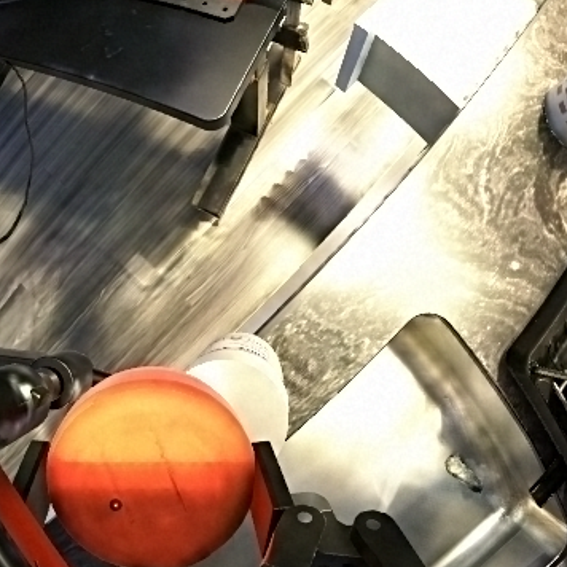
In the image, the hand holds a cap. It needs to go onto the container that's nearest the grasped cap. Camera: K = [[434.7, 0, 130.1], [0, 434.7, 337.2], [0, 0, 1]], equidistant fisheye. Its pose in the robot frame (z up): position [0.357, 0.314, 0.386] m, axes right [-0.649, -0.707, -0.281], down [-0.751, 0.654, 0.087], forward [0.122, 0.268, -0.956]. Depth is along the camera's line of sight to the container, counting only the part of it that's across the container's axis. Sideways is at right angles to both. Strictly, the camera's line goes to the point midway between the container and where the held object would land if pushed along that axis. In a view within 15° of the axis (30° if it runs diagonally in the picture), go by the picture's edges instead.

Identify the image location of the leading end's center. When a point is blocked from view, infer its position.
[152, 455]
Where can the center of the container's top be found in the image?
[224, 423]
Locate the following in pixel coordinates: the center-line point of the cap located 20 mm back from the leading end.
[151, 475]
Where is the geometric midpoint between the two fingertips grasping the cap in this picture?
[150, 451]
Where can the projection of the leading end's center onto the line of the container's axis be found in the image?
[213, 463]
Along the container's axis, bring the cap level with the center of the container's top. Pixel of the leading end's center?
[177, 418]
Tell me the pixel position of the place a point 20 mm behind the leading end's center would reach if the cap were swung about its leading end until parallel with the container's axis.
[139, 474]
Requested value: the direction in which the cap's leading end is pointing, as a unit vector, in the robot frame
[0.15, 0.16, -0.98]
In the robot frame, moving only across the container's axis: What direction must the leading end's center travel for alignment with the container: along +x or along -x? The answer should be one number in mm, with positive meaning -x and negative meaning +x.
17.7
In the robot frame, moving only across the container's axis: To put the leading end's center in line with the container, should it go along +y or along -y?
-y
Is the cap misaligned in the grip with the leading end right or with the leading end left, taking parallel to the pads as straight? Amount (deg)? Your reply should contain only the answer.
1° right
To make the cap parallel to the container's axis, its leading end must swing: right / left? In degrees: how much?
12° right
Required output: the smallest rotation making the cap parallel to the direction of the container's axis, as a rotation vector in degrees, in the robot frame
[-9, 9, 0]
